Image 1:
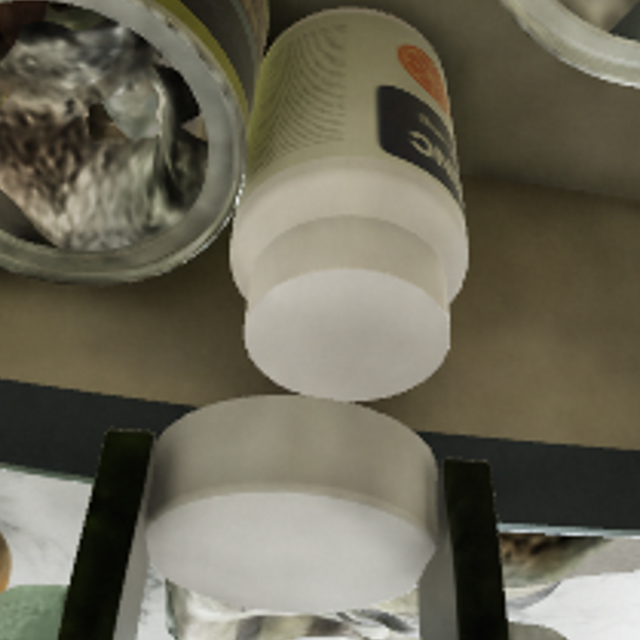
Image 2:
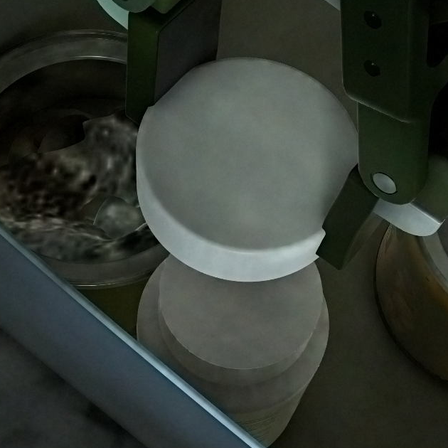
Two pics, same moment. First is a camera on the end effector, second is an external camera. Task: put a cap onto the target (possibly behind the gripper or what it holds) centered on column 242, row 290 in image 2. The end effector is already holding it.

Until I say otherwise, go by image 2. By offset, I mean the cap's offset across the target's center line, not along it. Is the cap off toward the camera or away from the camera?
away from the camera
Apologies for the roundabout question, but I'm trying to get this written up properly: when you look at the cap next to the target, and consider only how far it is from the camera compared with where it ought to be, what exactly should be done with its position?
Move it closer to the camera
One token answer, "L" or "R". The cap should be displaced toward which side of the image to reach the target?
R
